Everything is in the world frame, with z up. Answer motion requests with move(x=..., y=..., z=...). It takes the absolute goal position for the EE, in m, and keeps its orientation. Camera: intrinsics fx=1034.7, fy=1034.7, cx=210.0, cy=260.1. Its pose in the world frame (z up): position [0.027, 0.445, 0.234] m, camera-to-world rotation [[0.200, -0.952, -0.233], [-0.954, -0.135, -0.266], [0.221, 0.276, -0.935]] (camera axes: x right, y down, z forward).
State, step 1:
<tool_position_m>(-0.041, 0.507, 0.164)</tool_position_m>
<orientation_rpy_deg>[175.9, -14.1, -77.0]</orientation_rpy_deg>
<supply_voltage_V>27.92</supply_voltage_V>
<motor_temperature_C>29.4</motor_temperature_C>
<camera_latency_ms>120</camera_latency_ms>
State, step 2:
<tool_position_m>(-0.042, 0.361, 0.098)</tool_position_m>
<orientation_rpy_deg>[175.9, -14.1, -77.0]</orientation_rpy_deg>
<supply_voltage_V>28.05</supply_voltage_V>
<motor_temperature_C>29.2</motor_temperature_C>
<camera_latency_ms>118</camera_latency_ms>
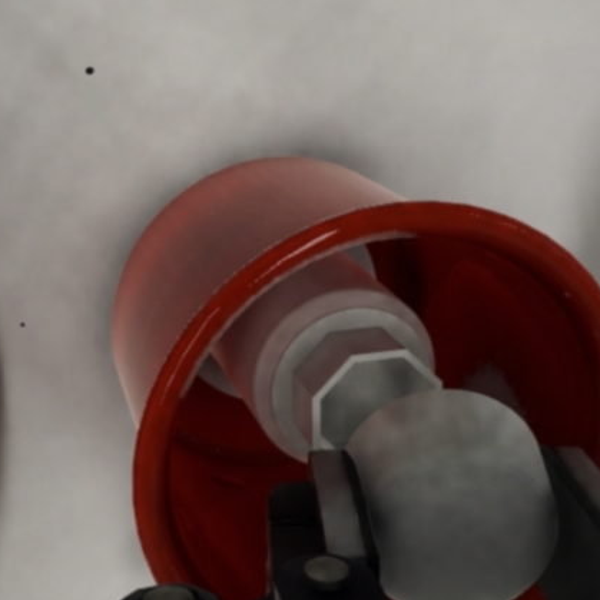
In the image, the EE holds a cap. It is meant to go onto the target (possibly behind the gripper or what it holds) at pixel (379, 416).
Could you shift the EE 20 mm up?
move(x=-0.042, y=0.361, z=0.118)
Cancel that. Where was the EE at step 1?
(-0.041, 0.507, 0.164)
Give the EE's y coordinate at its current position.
0.361 m
